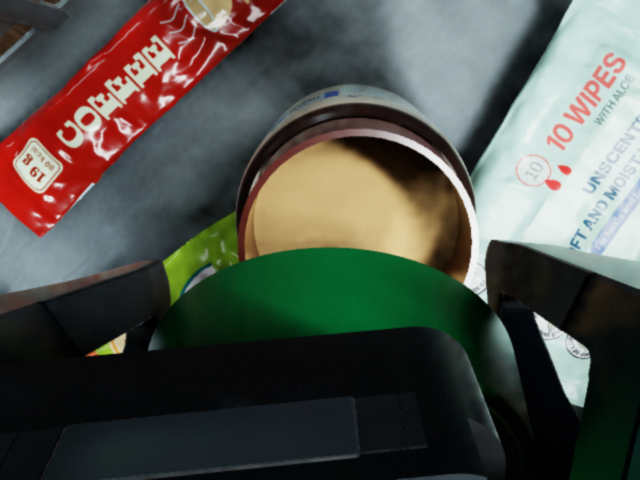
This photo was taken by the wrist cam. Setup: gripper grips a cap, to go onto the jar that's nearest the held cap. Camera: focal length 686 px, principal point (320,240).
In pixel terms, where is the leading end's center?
(330,384)
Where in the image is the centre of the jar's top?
(357,249)
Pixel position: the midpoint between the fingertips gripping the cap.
(330,278)
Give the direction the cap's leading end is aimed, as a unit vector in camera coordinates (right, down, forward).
[0.02, -0.64, 0.77]
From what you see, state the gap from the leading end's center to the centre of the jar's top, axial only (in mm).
46 mm
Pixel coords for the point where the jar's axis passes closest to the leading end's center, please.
(364,331)
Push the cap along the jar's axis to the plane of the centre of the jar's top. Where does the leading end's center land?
(332,290)
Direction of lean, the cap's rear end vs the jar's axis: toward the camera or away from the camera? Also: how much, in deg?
Away, 22 degrees
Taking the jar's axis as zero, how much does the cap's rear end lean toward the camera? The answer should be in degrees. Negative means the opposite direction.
-22
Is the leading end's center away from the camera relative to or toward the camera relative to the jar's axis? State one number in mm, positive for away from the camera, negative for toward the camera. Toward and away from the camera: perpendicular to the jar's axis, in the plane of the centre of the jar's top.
11
